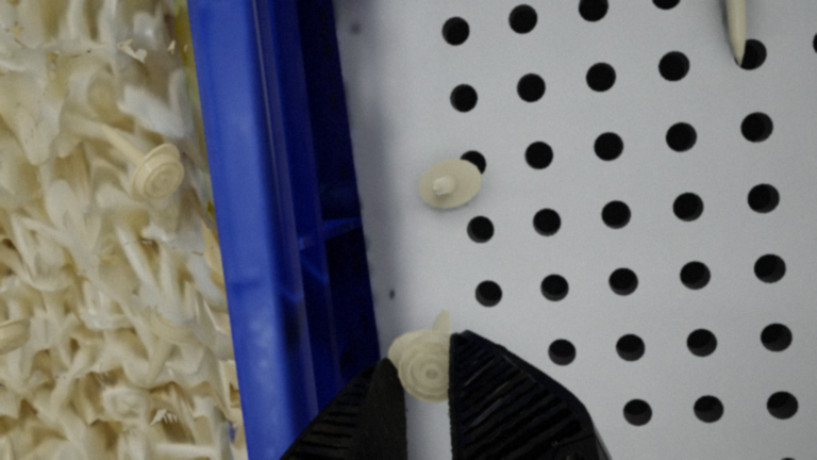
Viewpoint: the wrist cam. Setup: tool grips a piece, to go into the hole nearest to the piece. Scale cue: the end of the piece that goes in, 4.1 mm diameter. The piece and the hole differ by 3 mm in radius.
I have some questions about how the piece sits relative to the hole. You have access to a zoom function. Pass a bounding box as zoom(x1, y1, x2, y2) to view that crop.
zoom(360, 190, 560, 390)
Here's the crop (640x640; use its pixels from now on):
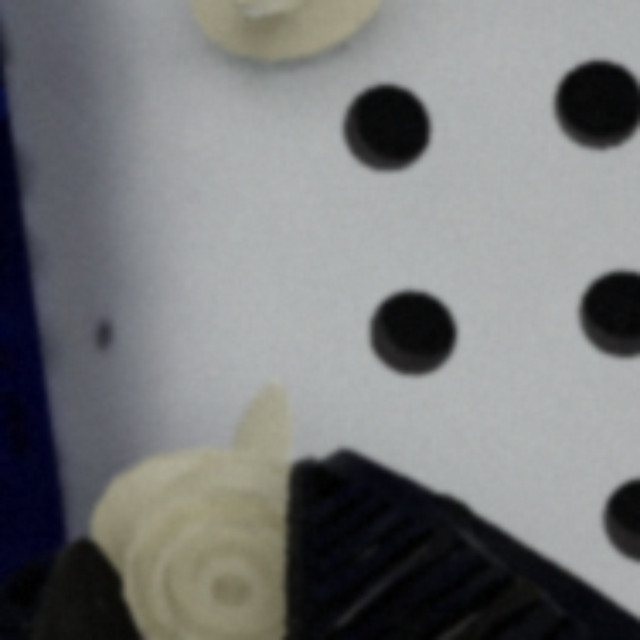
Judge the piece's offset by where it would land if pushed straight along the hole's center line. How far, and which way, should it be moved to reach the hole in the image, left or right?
6.0 mm right
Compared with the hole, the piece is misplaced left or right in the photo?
Left
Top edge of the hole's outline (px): (413, 290)
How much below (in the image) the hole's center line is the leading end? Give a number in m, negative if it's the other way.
-0.0082
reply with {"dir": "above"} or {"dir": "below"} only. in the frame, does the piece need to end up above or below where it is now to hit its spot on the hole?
{"dir": "below"}
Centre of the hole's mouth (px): (412, 333)
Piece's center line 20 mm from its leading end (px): (255, 477)
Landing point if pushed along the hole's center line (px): (362, 262)
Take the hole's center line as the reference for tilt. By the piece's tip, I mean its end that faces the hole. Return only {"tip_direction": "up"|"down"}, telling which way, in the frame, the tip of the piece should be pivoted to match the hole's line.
{"tip_direction": "down"}
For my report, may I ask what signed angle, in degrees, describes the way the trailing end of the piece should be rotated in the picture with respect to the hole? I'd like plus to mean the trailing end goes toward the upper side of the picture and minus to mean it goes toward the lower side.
+12°
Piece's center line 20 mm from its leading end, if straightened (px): (238, 428)
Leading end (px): (277, 376)
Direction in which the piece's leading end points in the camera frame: [0.14, -0.32, 0.94]
